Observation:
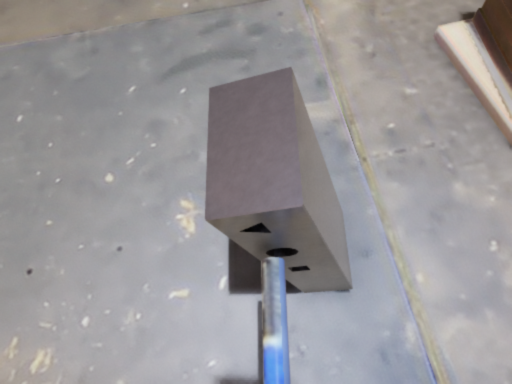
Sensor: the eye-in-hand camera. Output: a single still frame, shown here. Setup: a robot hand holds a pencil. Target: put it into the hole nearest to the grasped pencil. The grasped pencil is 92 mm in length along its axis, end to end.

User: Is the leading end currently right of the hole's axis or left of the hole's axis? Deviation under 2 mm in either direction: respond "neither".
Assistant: Left

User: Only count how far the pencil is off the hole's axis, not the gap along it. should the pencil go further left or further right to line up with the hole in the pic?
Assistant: further right
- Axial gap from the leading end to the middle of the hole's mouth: 0.004 m

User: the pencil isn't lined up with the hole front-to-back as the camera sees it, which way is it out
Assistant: forward, toward the camera
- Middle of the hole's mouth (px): (282, 252)

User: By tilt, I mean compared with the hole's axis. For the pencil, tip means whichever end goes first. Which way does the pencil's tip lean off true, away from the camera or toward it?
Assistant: Away

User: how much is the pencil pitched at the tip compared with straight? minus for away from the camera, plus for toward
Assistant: -5°
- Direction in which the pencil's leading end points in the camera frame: [-0.01, -0.87, 0.49]
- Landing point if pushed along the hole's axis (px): (272, 250)
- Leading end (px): (272, 260)
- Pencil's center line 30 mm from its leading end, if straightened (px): (276, 351)
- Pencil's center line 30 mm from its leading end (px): (276, 350)
